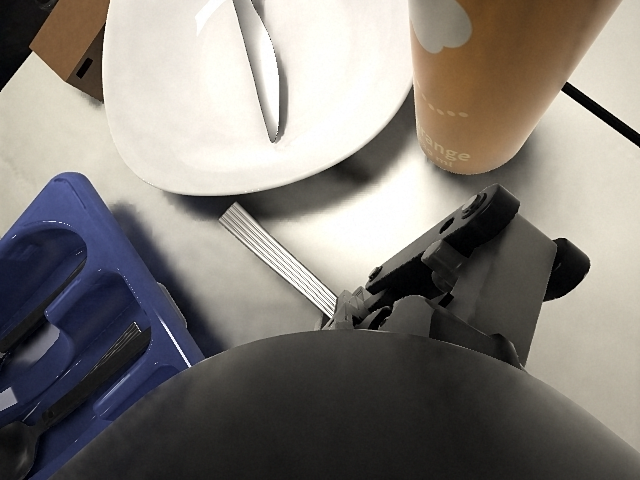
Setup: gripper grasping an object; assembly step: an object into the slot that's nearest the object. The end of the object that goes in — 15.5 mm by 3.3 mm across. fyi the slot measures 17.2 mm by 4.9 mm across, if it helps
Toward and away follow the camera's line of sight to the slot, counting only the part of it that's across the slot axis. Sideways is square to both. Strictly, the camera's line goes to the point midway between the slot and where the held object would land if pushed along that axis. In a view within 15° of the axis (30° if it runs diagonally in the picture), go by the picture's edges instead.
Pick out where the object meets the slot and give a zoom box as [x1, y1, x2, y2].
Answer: [0, 0, 360, 360]
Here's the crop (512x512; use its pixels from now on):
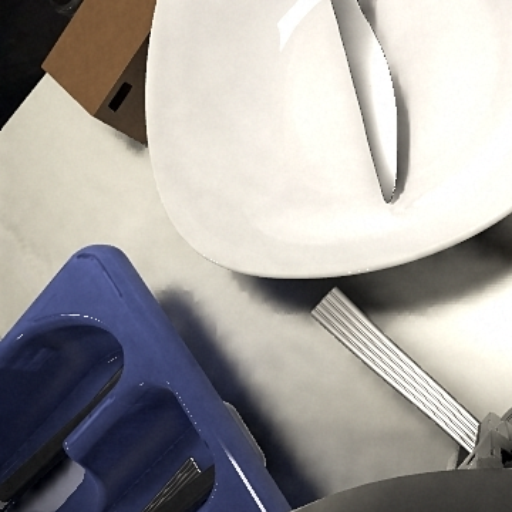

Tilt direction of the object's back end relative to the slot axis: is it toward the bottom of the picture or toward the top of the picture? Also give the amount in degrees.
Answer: 0.4° up

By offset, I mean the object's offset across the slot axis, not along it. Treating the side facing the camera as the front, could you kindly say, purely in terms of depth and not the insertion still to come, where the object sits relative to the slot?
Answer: In front of it

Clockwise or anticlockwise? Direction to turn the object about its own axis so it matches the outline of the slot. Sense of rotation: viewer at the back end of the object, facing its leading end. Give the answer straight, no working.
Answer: Anticlockwise

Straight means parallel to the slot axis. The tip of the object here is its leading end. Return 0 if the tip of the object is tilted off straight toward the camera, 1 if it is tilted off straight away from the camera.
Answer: 1

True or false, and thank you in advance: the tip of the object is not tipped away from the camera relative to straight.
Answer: False

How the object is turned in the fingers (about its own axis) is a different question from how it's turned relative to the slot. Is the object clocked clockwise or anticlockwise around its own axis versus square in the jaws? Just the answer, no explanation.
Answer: Clockwise

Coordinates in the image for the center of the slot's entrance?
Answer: (119, 97)

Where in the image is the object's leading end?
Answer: (322, 299)

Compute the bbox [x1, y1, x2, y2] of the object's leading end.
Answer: [308, 285, 336, 314]

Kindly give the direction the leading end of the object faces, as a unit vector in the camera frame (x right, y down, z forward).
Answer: [-0.71, -0.60, 0.36]

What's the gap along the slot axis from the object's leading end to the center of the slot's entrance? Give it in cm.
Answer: 17.8 cm

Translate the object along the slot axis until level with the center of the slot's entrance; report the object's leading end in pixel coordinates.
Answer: (102, 93)
